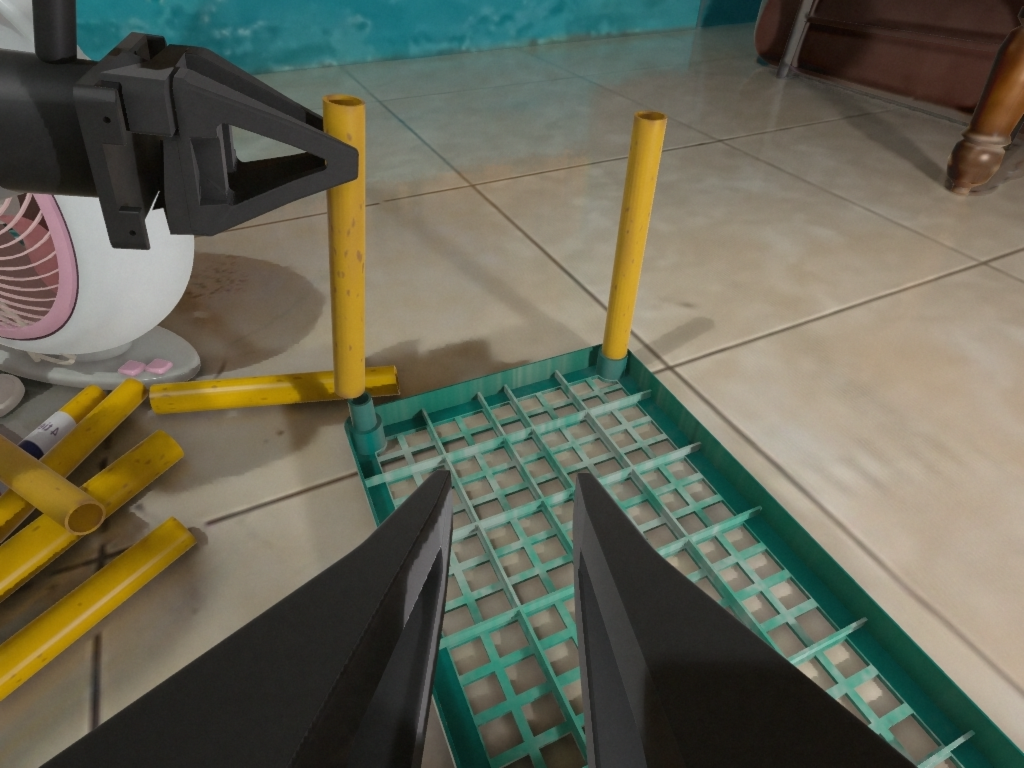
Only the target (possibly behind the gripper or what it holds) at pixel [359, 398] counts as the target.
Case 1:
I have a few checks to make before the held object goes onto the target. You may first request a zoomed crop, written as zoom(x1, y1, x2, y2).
zoom(310, 300, 440, 430)
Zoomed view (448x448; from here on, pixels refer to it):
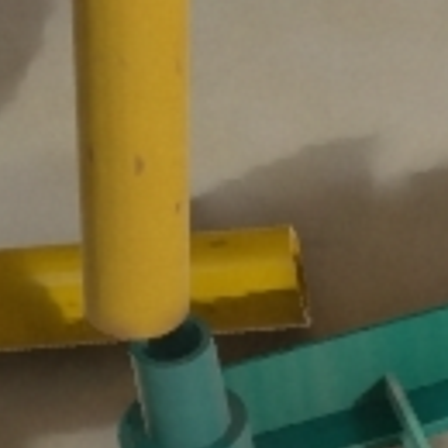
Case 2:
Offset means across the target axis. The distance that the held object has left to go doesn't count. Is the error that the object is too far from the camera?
Yes
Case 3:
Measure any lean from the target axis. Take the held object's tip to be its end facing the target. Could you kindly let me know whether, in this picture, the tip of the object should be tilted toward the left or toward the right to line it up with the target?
The tip should be tilted toward the right.
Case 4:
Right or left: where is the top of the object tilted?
right
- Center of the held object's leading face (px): (136, 305)
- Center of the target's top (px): (170, 340)
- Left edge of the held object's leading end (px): (83, 310)
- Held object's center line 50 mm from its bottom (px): (132, 88)
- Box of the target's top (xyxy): [129, 312, 212, 367]
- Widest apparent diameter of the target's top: 83 px
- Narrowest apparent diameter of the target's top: 53 px
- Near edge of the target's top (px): (176, 366)
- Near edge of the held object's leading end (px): (143, 339)
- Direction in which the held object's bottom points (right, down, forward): [-0.16, 0.77, 0.62]
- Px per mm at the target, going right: 5.4
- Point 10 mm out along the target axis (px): (162, 300)
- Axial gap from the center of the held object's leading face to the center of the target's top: 4.8 mm
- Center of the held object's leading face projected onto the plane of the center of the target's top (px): (140, 324)
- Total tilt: 8 deg
